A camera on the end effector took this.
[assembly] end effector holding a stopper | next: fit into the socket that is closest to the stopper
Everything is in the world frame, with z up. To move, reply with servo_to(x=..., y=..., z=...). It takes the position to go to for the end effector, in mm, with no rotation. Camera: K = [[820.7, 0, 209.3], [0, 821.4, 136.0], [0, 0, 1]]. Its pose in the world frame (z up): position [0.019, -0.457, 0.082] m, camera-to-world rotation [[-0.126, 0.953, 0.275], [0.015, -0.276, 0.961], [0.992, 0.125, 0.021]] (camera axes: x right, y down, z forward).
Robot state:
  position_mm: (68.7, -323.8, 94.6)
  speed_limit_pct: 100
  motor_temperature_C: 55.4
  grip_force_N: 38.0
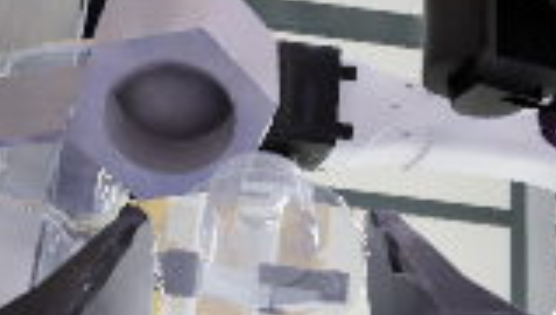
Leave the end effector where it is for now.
servo_to(x=68.7, y=-323.8, z=94.6)
